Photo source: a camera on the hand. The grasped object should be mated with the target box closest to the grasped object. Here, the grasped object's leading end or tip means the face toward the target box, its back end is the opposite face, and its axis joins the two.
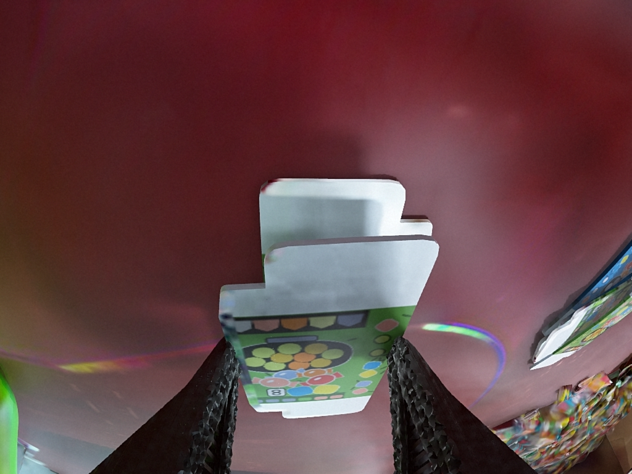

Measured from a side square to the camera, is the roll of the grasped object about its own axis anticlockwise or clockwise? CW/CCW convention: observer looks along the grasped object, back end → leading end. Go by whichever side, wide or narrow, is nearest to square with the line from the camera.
Clockwise

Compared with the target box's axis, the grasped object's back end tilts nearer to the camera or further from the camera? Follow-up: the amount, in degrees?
Further, 4°

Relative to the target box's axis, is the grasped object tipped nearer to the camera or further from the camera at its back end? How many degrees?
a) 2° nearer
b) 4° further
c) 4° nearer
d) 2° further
b

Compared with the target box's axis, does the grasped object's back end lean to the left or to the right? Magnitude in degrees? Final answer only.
Left, 1°

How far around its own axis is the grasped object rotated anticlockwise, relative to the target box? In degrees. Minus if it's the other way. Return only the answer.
1

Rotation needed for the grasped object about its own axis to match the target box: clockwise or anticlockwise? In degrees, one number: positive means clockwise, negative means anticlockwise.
1

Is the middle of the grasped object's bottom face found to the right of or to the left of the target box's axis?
Left

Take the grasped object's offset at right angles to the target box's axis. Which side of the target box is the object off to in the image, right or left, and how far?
Left, 12.3 mm

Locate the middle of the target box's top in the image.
(338, 322)

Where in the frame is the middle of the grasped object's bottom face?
(315, 365)

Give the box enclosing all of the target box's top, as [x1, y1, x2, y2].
[258, 180, 432, 392]

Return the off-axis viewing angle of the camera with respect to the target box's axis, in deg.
54°

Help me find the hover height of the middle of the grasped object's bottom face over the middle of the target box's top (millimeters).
18.4 mm

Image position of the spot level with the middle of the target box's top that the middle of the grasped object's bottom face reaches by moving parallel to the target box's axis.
(310, 328)
